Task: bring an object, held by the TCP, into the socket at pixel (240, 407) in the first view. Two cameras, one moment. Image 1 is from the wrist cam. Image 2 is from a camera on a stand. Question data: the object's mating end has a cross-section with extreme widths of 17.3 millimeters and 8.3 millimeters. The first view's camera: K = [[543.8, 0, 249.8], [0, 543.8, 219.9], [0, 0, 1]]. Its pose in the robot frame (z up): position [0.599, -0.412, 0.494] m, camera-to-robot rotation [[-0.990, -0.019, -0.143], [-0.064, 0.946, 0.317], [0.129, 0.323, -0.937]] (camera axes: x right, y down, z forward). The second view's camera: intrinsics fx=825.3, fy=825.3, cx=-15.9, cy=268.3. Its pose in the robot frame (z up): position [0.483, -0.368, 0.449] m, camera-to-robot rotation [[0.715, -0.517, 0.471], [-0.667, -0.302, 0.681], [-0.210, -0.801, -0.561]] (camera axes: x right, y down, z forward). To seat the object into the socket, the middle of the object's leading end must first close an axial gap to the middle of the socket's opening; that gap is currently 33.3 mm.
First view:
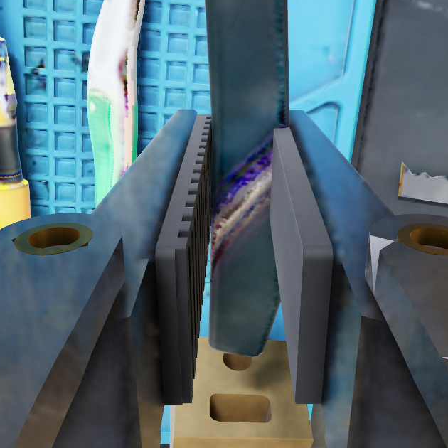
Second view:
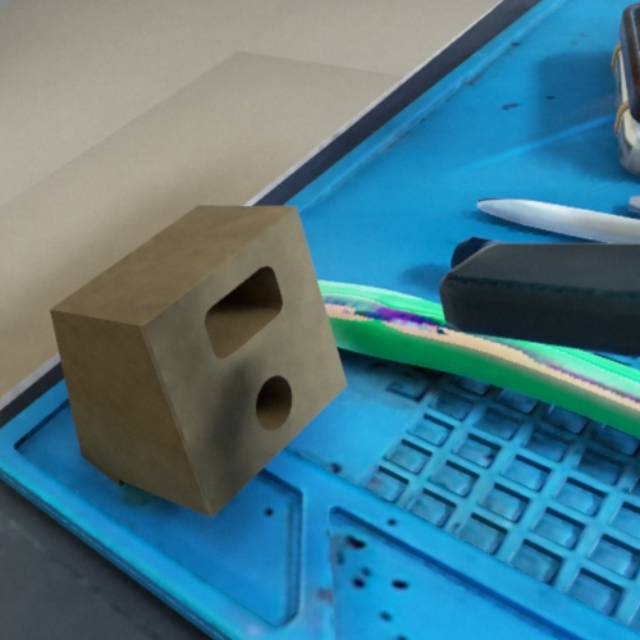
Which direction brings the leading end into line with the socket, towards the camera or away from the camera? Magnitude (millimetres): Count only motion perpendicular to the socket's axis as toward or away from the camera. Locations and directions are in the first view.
6.0 mm away
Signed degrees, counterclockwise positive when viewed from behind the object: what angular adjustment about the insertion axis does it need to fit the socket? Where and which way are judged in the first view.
+5
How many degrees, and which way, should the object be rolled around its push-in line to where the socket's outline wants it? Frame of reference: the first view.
5° counterclockwise.
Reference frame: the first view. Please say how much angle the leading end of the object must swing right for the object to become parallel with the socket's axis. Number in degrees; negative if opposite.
-8
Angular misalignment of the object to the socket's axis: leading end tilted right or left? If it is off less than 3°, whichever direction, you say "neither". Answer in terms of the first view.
right
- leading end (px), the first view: (242, 347)
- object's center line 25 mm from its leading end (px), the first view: (242, 275)
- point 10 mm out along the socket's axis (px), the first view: (244, 387)
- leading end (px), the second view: (450, 291)
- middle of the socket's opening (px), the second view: (245, 311)
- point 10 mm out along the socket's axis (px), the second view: (295, 318)
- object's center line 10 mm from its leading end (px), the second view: (535, 294)
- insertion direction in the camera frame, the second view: [-0.54, -0.07, 0.84]
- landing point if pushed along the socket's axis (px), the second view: (251, 273)
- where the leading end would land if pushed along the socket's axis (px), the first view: (227, 422)
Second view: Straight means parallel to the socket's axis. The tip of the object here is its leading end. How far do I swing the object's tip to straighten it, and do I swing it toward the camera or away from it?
7°, away from the camera
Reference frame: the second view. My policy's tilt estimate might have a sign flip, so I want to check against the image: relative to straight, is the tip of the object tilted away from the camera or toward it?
The tip is tilted toward the camera.
